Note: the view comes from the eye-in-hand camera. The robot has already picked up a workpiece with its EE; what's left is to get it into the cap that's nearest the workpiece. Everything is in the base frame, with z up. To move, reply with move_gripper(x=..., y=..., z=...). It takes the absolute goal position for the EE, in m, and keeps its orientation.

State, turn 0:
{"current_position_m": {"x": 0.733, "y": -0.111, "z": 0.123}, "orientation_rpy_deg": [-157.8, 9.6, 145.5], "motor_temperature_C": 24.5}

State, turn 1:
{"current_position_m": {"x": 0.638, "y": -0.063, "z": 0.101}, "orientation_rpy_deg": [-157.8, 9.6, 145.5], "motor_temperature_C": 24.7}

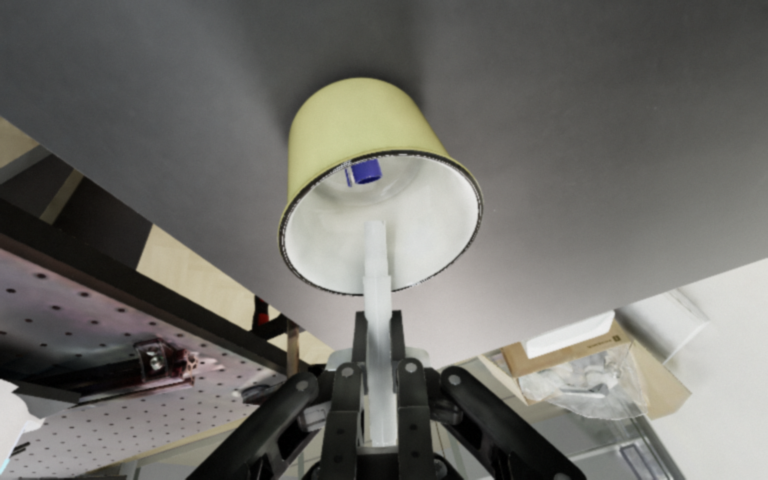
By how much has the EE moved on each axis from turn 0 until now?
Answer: {"x": -0.095, "y": 0.048, "z": -0.022}
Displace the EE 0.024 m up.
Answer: move_gripper(x=0.638, y=-0.063, z=0.125)
